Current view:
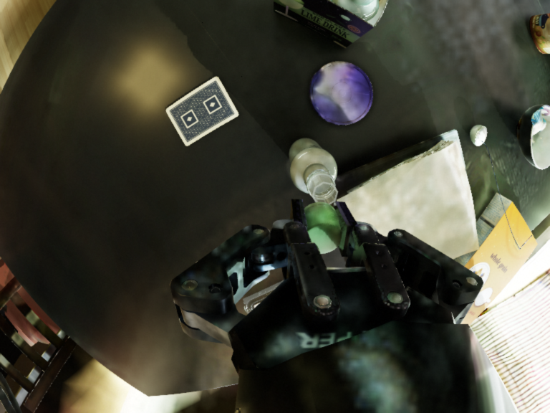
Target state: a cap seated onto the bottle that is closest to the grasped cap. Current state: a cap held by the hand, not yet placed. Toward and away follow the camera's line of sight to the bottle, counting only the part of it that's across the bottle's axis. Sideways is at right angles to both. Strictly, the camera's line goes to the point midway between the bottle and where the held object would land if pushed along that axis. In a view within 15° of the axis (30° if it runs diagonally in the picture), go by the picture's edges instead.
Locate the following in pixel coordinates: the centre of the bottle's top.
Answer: [325, 194]

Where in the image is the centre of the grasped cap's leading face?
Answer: [318, 217]

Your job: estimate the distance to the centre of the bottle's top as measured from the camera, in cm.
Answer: 19.6 cm

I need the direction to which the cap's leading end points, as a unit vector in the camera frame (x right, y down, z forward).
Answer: [0.03, -0.56, 0.83]

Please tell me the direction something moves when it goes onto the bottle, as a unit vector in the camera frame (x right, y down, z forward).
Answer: [0.01, -0.39, 0.92]

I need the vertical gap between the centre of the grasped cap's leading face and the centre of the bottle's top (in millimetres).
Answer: 28.7 mm

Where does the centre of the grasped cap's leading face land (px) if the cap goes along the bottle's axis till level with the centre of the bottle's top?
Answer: [313, 201]

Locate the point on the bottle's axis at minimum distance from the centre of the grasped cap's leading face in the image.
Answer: [332, 209]

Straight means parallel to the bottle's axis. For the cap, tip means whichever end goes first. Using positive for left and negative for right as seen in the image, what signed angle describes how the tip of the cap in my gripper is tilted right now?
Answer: -5°

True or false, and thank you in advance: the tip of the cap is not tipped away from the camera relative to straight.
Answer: True

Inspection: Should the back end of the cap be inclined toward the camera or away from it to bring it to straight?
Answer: The back end should be inclined 10° toward the camera.

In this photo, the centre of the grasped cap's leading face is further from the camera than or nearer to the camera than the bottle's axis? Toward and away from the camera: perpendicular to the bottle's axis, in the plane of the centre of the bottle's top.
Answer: Further
